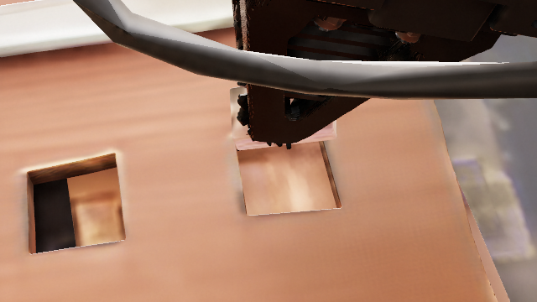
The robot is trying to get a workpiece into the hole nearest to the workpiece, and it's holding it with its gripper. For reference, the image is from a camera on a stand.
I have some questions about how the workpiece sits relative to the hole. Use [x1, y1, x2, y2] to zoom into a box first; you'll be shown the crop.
[220, 40, 430, 250]
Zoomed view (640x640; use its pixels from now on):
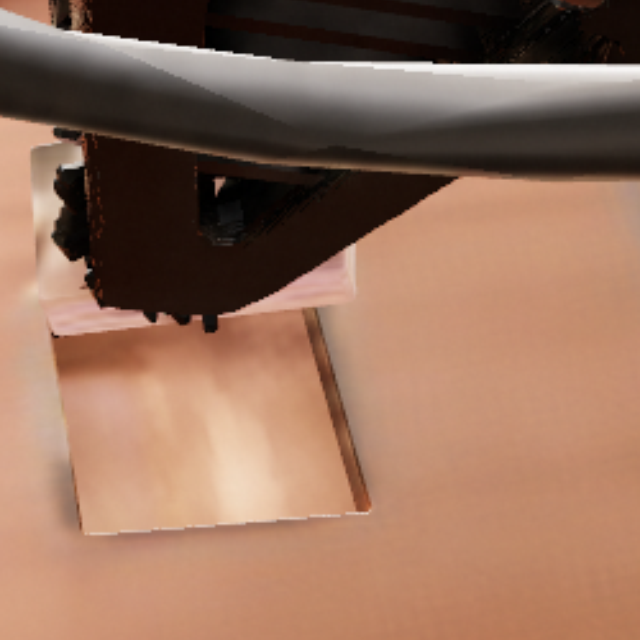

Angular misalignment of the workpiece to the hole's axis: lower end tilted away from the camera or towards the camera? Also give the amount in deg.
1° towards

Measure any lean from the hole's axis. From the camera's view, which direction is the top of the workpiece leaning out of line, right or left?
Left

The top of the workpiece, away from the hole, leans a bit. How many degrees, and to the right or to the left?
12° to the left
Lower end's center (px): [198, 240]
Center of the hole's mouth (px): [196, 394]
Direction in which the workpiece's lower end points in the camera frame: [0.24, 0.57, 0.78]

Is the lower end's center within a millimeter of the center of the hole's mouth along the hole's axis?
No
